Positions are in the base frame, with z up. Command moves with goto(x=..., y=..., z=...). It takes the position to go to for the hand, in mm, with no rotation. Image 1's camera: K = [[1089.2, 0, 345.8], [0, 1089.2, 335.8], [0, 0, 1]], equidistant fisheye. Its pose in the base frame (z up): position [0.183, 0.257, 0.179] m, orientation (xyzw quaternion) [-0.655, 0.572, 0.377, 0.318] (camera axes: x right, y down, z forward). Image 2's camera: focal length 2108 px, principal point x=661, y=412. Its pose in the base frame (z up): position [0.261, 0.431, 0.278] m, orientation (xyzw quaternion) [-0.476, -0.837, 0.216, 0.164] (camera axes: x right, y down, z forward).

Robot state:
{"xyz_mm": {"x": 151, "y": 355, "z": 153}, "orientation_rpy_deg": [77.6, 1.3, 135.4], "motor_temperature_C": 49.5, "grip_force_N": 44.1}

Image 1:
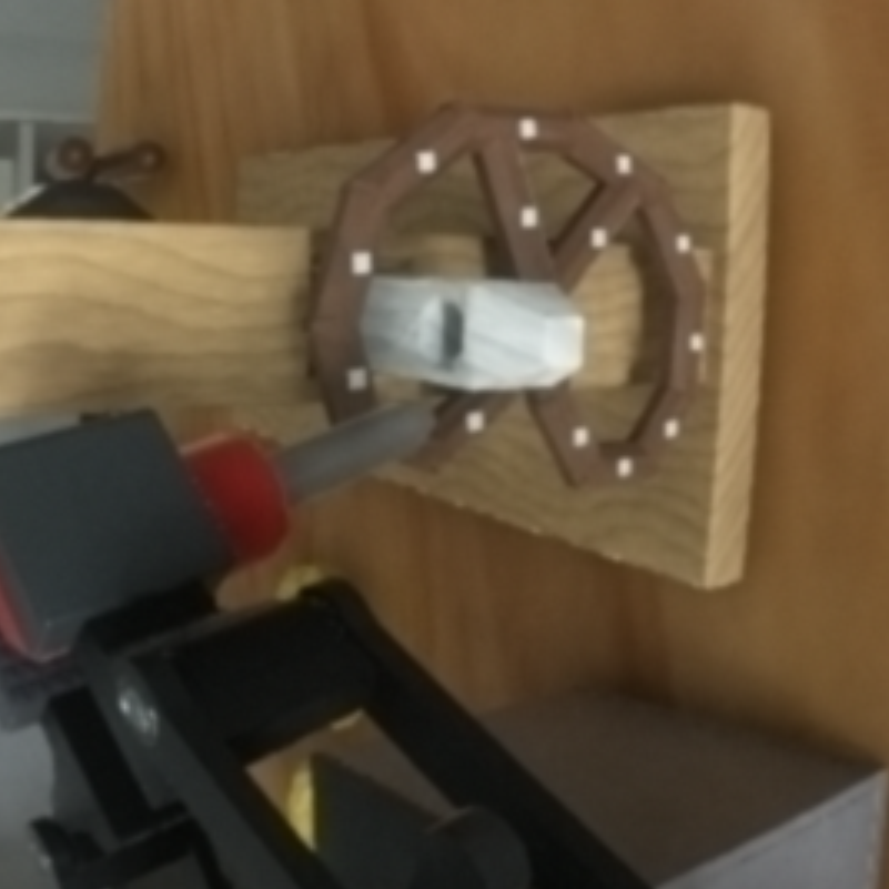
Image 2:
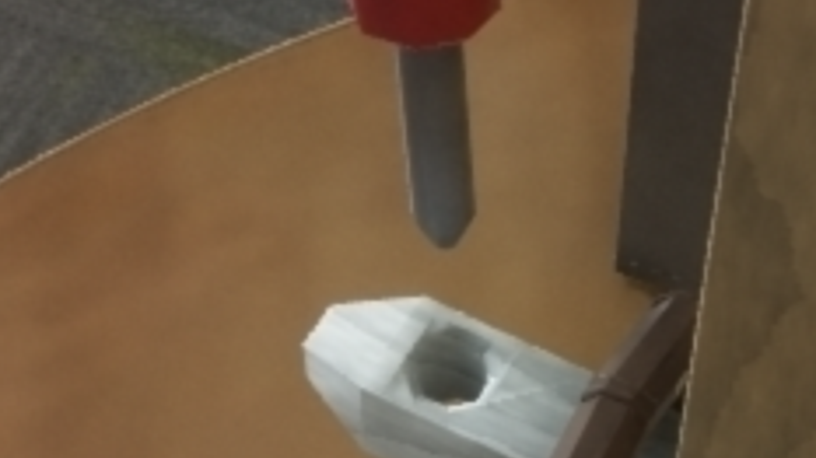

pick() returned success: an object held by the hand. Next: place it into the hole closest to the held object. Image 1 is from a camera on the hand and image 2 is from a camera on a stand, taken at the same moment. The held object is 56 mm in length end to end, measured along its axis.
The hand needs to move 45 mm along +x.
goto(x=196, y=355, z=153)
